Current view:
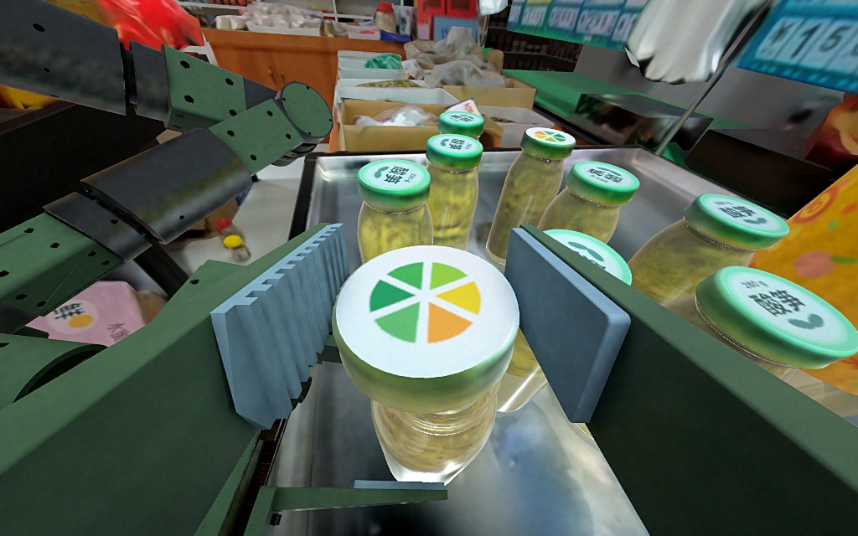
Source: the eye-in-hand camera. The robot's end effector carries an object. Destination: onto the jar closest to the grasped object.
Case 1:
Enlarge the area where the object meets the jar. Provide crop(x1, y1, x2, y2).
crop(270, 150, 590, 470)
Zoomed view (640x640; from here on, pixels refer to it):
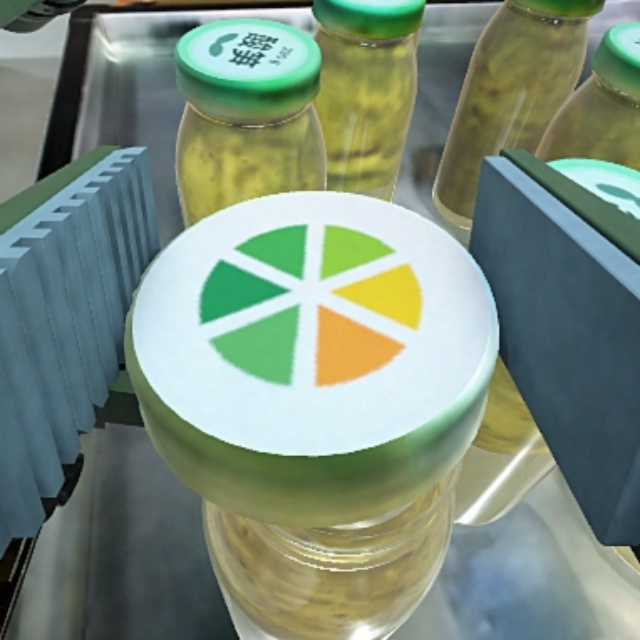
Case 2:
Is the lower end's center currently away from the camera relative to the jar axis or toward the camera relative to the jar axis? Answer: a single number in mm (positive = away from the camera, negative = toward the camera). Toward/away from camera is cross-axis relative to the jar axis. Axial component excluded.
-2.3
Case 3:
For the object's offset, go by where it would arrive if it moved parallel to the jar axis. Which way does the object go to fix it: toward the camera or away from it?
Away from the camera, 2.3 mm.
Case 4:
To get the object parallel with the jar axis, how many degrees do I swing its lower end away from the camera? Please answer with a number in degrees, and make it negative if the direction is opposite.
5.3
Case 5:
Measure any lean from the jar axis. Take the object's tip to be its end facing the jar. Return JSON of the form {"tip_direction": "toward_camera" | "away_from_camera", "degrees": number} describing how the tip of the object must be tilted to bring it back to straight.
{"tip_direction": "away_from_camera", "degrees": 5.3}
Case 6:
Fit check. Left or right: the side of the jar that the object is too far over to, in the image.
Left
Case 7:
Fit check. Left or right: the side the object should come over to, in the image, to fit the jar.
Right
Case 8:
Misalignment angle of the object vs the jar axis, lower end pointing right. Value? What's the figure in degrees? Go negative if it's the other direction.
5.4
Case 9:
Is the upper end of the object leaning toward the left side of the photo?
Yes
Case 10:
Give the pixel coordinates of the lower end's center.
[313, 348]
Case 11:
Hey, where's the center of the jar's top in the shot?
[345, 400]
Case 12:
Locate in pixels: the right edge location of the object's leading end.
[487, 367]
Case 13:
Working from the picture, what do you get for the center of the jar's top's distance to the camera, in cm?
9.9 cm
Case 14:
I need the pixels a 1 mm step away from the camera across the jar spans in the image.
5.0
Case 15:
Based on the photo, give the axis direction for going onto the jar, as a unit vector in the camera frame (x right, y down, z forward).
[-0.06, 0.70, 0.71]
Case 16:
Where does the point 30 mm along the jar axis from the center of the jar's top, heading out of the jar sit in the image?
[367, 301]
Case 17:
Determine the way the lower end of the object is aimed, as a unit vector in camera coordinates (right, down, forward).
[0.02, 0.77, 0.63]
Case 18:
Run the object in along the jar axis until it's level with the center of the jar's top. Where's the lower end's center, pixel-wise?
[307, 405]
